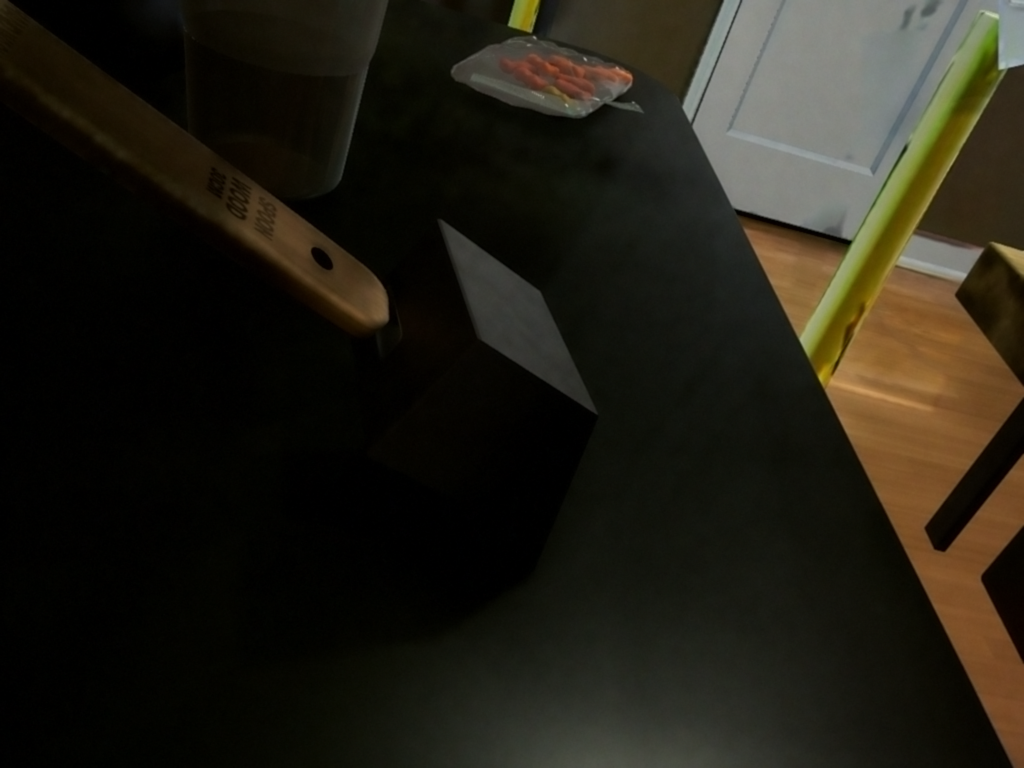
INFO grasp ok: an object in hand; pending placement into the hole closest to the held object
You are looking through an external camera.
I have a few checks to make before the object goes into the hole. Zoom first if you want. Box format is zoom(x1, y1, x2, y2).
zoom(0, 110, 410, 520)
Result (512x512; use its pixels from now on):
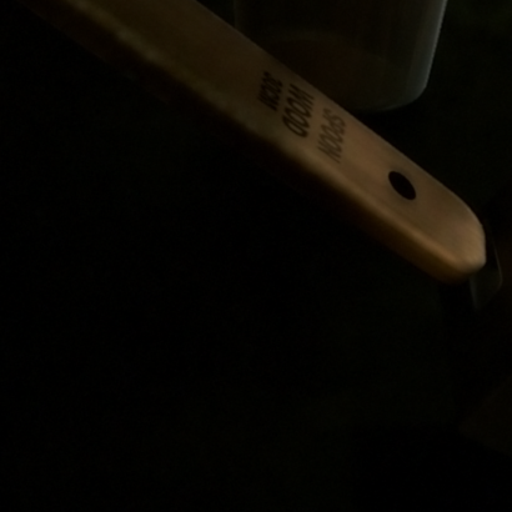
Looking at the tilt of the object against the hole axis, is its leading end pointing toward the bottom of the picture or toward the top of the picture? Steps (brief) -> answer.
Leading end at (476, 259)
50 mm back along its center line: (242, 90)
If it were straight, that would be at (228, 108)
The difference has a component of 22.3 px toward the top of the picture
At about 6.31 px/mm, that's 22.3 / 6.31 = 3.5 mm
Its rear end leans asin(3.5 / 50) = 4° that way, so its leading end points toward the bottom of the picture
=> down
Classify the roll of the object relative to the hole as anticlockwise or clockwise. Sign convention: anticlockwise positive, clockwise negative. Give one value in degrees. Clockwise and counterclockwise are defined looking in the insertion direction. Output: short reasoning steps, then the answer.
Across its leading end, its midline runs from (464, 269) to (488, 249)
Matched to the hole, that would run from (464, 271) to (488, 248)
So it's rolled about 8° clockwise
=> -8
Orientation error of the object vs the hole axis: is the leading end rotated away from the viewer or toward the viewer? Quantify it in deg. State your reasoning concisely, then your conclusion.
If it were straight, the object would be seen about 66° from end-on
It's seen about 64° from end-on
Its rear end leans 66 - 64 = 2° toward the viewer, so its leading end points away from the viewer
=> 2 deg away
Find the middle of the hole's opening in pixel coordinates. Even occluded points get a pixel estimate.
(481, 263)
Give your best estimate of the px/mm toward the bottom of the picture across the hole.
5.4
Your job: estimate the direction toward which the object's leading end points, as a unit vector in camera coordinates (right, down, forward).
[0.65, 0.49, 0.58]
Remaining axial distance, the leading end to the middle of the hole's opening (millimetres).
1.2 mm
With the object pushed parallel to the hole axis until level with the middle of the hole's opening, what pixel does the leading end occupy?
(481, 262)
